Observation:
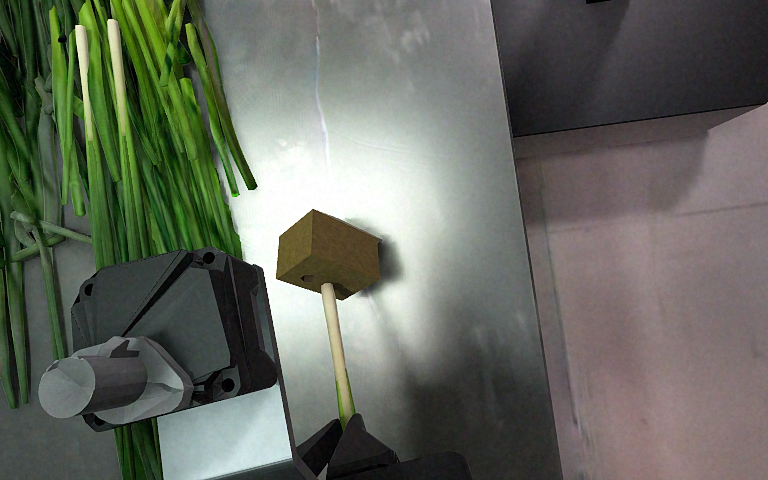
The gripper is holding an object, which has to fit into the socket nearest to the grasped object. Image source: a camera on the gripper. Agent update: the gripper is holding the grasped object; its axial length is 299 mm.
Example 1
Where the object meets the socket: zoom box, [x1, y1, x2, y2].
[280, 220, 380, 320]
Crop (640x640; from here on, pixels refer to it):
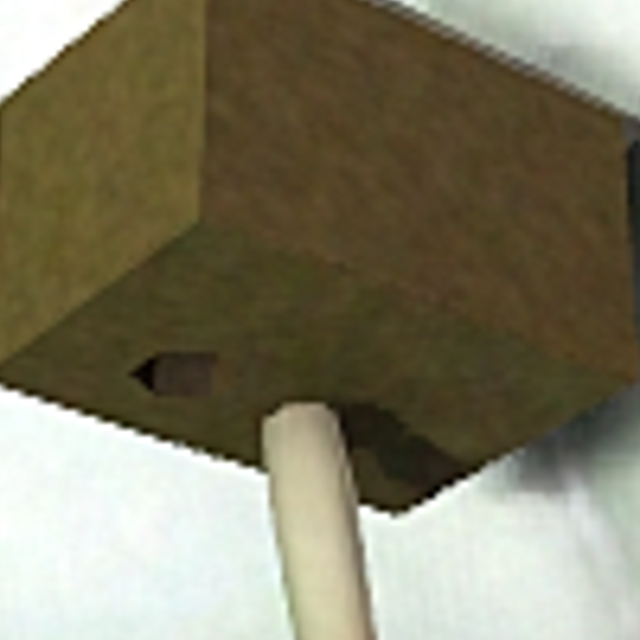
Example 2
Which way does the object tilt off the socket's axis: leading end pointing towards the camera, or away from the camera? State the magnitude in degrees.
towards, 3°
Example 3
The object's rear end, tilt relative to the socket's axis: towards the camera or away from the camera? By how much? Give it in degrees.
away, 3°
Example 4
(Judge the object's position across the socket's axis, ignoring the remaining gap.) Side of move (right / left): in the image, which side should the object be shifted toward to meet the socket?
Left
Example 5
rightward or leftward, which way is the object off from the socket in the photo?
rightward
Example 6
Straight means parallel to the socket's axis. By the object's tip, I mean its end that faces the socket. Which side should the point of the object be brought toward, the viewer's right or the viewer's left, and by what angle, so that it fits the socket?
The viewer's right, 9°
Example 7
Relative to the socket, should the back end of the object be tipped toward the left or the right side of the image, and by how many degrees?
Toward the left side, 9 degrees
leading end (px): [297, 405]
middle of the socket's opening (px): [185, 375]
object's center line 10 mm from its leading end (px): [315, 516]
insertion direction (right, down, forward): [-0.06, -0.83, 0.55]
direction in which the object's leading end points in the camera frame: [-0.21, -0.85, 0.48]
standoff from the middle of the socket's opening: 3 mm
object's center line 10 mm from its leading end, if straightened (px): [295, 515]
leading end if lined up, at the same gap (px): [184, 407]
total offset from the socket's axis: 9 mm
